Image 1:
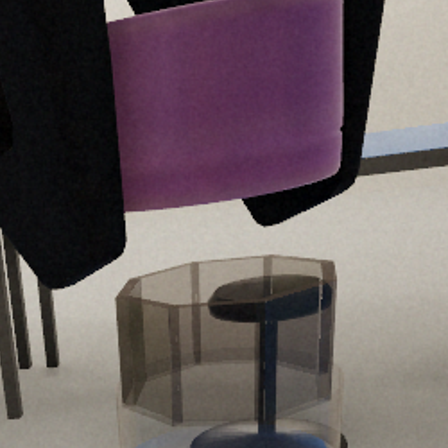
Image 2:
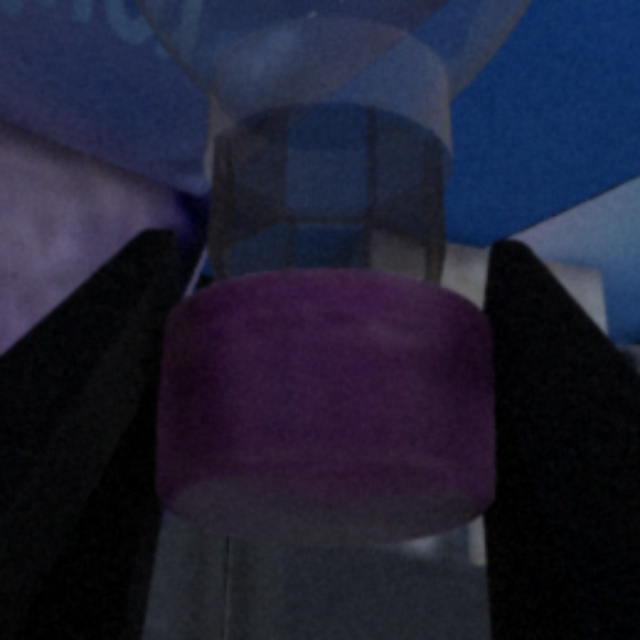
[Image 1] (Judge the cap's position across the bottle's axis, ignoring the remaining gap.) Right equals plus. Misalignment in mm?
-3 mm

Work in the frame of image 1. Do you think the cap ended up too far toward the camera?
No
